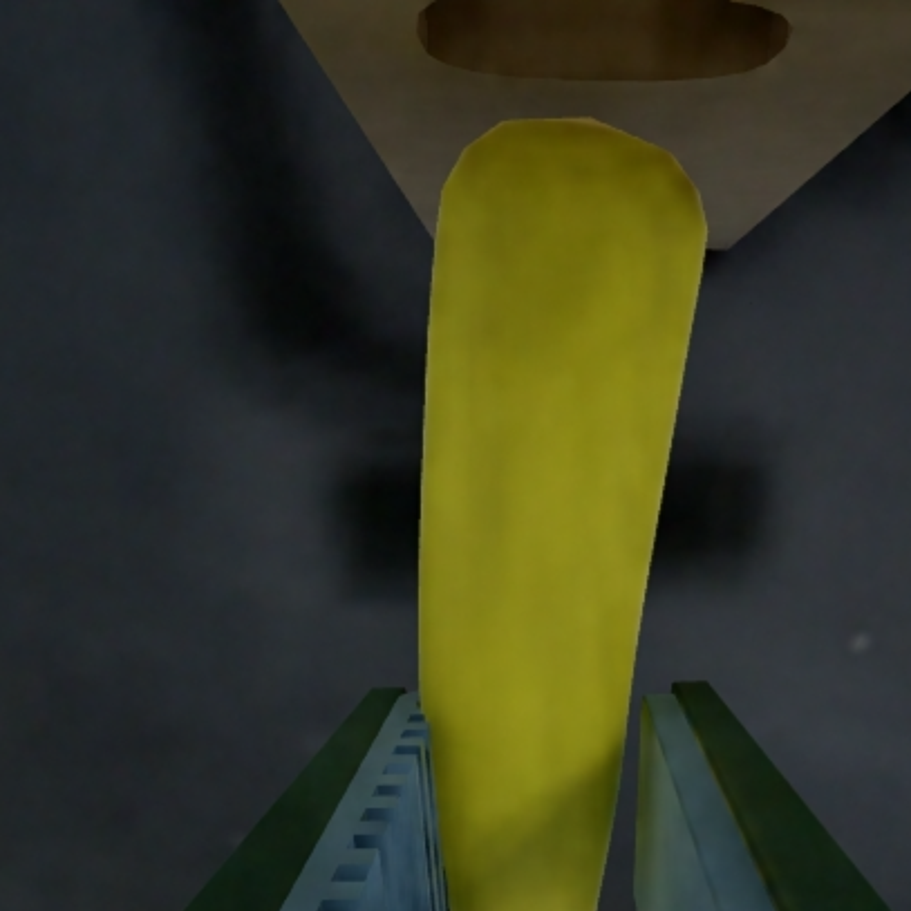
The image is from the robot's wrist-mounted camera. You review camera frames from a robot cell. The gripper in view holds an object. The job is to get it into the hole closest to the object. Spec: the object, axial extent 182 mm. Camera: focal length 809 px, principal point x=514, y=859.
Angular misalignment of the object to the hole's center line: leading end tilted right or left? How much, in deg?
right, 1 degree
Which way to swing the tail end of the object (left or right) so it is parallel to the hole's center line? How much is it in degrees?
right, 1 degree
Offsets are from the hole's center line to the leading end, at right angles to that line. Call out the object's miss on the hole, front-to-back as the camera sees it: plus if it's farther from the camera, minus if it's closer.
+2 mm
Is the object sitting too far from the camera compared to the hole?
Yes
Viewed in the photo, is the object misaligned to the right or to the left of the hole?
Left
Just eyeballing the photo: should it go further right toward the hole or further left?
It should go further right.
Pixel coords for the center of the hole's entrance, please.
x=602, y=40
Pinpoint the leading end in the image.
x=567, y=116
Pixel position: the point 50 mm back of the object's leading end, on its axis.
x=532, y=788
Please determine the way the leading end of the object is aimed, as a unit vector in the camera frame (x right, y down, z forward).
[0.04, -0.87, -0.49]
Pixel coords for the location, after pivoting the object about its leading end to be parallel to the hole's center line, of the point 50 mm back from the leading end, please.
x=540, y=788
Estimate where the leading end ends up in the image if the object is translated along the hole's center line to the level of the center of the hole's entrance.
x=569, y=52
